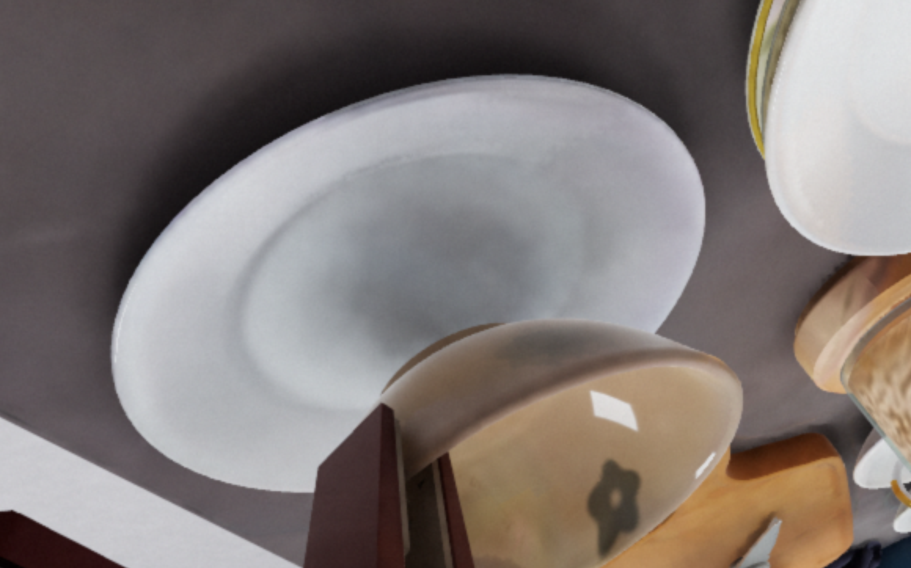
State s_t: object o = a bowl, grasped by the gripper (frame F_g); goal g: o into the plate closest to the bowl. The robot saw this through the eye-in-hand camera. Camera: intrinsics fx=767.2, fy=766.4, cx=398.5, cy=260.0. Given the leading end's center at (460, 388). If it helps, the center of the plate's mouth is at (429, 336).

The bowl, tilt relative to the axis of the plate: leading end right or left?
Left
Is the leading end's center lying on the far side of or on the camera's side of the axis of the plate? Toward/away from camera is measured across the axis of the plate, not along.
Far side
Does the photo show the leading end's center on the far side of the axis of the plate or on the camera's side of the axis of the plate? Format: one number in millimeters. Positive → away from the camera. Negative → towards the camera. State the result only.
24.3
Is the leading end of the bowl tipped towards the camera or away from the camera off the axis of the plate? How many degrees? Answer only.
Away, 0.8°
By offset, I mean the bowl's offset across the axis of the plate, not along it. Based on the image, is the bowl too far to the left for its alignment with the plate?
No
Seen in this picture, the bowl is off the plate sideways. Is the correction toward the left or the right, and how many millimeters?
Toward the left, 2.8 mm
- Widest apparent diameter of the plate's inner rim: 600 px
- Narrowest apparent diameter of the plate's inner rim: 351 px
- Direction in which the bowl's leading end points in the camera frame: [-0.38, -0.65, 0.66]
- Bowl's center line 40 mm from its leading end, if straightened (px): (507, 503)
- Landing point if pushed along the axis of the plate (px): (454, 372)
